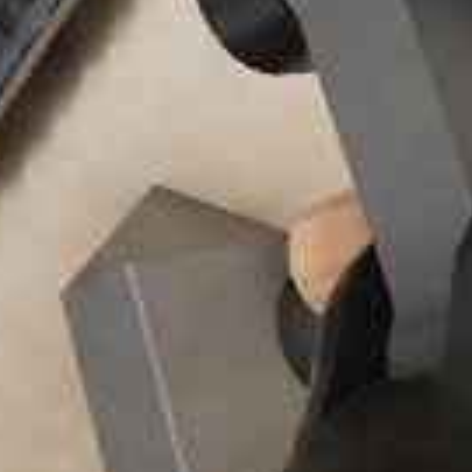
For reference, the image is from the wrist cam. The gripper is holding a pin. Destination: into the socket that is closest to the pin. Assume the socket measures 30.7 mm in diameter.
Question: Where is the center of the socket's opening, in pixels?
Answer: [330, 330]

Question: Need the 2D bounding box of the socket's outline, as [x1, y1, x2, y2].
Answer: [275, 262, 380, 400]

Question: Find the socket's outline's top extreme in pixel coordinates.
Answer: [306, 264]

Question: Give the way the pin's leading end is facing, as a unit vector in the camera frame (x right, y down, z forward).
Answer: [-0.64, 0.26, 0.72]

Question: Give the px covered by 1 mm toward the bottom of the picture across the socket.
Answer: 4.6

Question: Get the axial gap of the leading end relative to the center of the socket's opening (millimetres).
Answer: 10

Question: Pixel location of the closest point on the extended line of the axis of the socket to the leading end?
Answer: [362, 320]

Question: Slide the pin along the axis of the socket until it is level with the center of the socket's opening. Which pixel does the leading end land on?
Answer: [302, 275]

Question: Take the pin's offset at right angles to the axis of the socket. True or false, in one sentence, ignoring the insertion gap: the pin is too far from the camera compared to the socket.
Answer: False, it is not too far from the camera.

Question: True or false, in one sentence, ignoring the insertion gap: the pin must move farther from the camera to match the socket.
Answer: True, it must move farther from the camera.

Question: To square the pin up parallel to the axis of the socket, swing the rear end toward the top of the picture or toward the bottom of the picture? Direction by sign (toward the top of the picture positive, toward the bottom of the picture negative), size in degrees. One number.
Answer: 2

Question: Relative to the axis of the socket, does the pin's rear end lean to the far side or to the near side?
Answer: Near side

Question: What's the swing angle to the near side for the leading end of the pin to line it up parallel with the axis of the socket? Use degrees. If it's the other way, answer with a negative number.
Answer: 4
